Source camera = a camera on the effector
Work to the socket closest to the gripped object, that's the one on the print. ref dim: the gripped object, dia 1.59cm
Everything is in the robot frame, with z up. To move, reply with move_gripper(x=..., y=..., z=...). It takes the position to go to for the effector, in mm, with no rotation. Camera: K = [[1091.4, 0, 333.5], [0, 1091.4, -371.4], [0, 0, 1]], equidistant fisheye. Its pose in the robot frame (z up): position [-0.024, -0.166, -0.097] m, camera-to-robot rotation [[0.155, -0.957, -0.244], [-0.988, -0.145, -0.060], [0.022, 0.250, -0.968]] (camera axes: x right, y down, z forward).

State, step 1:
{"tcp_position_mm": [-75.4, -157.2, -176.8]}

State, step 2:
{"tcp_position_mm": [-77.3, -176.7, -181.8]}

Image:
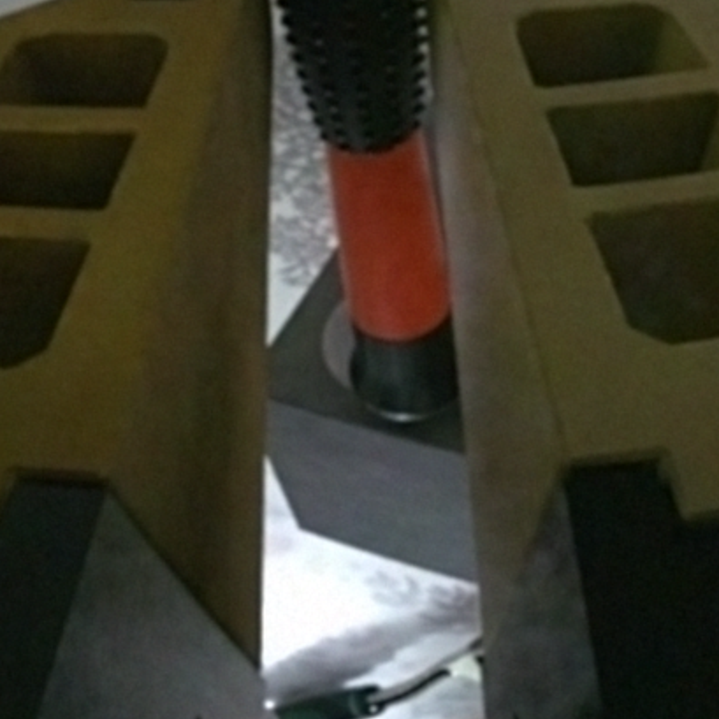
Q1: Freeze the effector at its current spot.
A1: move_gripper(x=-77.3, y=-176.7, z=-181.8)

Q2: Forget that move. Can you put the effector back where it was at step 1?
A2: move_gripper(x=-75.4, y=-157.2, z=-176.8)
